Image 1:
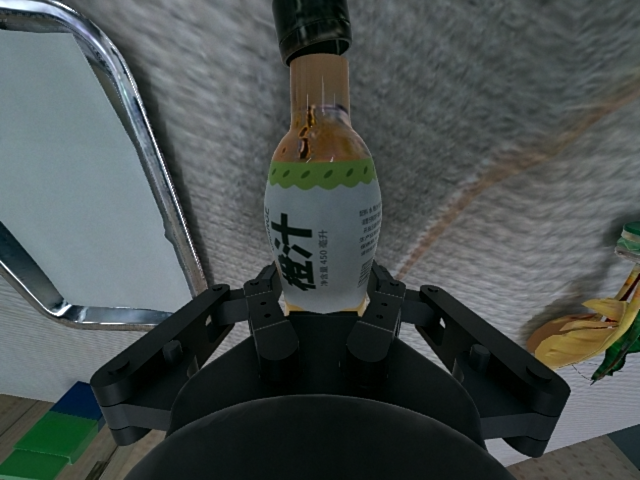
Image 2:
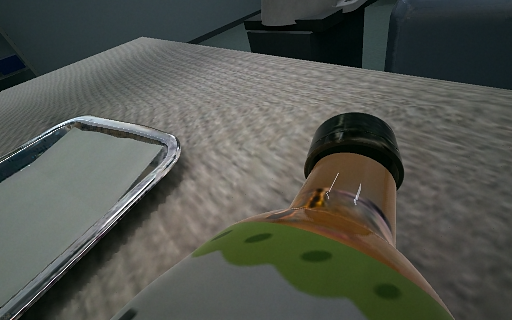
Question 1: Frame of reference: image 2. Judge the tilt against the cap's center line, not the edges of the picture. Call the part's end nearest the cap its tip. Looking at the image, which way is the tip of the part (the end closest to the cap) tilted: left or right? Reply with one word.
right
